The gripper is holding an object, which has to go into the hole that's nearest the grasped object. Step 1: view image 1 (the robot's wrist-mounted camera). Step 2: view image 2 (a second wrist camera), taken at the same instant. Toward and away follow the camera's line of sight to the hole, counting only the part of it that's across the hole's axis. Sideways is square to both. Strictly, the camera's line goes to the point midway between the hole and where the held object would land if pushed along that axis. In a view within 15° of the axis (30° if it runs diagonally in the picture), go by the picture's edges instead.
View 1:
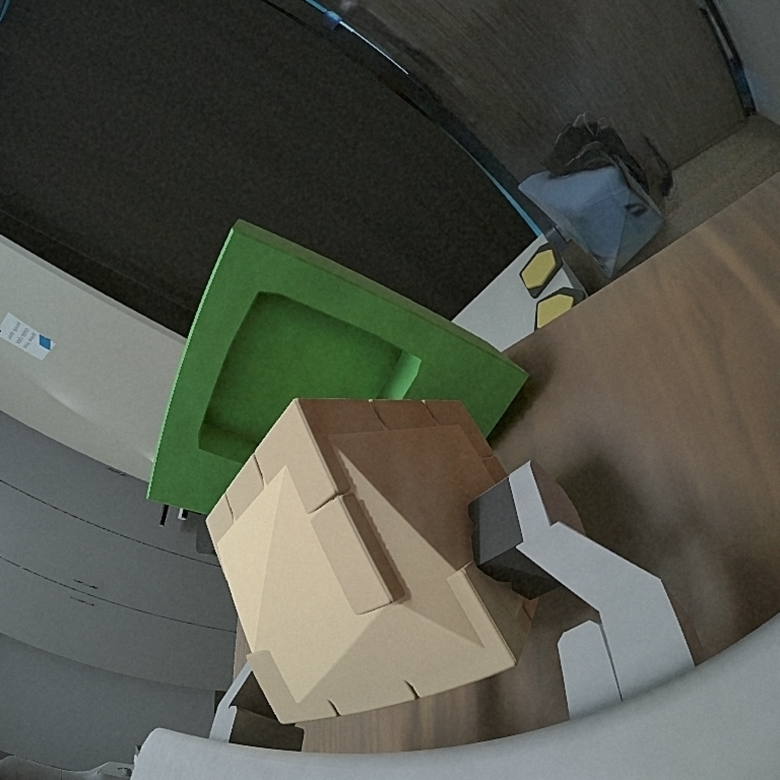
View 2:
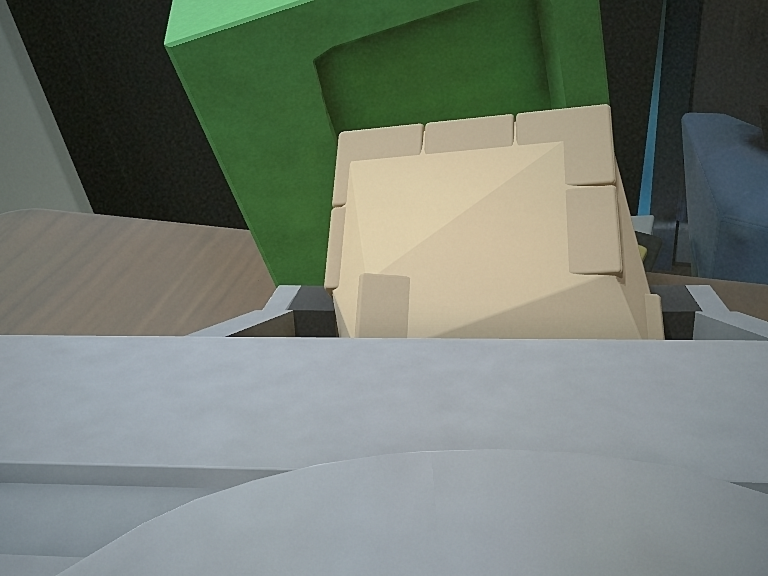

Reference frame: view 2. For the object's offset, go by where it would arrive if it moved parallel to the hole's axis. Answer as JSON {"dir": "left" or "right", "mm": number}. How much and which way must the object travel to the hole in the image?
{"dir": "left", "mm": 1}

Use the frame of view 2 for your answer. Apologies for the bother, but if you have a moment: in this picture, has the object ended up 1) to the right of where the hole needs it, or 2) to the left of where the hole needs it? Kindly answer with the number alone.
1

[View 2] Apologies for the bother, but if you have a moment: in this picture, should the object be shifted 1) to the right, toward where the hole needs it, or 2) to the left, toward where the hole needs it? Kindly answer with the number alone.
2

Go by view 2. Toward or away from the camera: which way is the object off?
Away from the camera

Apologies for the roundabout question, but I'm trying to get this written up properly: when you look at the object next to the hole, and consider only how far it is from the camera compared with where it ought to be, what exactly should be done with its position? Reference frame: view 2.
Move it closer to the camera

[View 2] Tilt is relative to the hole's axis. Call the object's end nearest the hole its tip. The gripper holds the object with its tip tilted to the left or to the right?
The tip is tilted to the right.

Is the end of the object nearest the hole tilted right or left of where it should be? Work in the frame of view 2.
right

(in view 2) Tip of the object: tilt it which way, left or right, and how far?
21° to the left

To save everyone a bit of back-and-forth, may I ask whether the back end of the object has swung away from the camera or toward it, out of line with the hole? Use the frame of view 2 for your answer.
Away
